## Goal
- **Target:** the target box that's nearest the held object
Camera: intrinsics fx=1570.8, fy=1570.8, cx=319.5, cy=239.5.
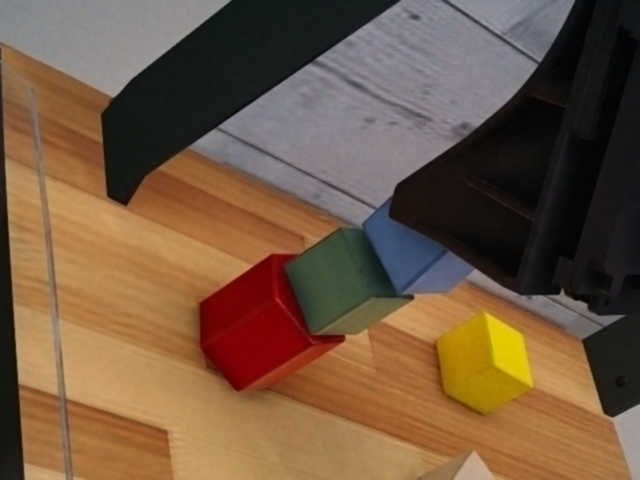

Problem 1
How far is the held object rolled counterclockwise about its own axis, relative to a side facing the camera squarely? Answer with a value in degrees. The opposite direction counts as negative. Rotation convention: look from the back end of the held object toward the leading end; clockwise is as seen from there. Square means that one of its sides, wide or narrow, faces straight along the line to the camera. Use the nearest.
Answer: -25

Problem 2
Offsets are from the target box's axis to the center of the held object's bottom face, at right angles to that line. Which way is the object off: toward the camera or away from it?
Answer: Away from the camera, 3 mm.

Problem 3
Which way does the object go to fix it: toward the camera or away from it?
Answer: Toward the camera, 3 mm.

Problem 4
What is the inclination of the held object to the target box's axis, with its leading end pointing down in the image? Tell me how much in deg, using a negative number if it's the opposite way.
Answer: 8

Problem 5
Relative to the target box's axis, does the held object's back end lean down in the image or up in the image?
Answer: up

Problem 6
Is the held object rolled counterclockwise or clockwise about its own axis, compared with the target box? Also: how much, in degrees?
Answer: 2° clockwise

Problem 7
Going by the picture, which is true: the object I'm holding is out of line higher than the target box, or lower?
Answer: lower

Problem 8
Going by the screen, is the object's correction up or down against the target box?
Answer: The correction is up on the screen.

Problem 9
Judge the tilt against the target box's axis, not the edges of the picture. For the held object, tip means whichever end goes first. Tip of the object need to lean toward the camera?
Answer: Yes

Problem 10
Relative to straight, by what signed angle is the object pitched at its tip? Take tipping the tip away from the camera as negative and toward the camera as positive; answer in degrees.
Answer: -4°
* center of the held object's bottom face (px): (404, 259)
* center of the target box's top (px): (379, 262)
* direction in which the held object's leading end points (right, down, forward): [-0.60, 0.58, 0.55]
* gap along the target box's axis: 7 mm
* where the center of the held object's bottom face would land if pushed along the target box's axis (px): (388, 269)
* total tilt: 9°
